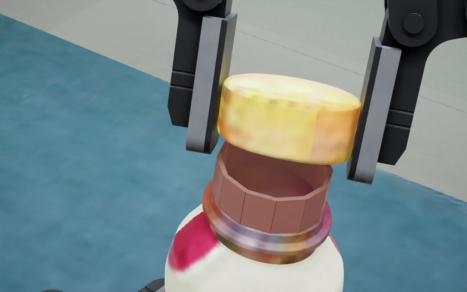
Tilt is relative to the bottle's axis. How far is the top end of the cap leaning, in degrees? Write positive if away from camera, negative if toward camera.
+18°
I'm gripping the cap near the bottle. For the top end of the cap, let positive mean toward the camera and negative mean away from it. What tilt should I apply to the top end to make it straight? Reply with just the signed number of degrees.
18
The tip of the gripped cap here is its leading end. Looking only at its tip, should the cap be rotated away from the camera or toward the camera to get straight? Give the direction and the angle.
Away from the camera, 18°
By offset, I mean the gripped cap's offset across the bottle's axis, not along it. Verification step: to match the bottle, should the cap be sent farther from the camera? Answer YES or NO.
NO
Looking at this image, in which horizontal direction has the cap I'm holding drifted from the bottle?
To the right.
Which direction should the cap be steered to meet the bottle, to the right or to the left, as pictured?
It should be steered to the left.
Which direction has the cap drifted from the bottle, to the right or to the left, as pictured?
It has drifted to the right.
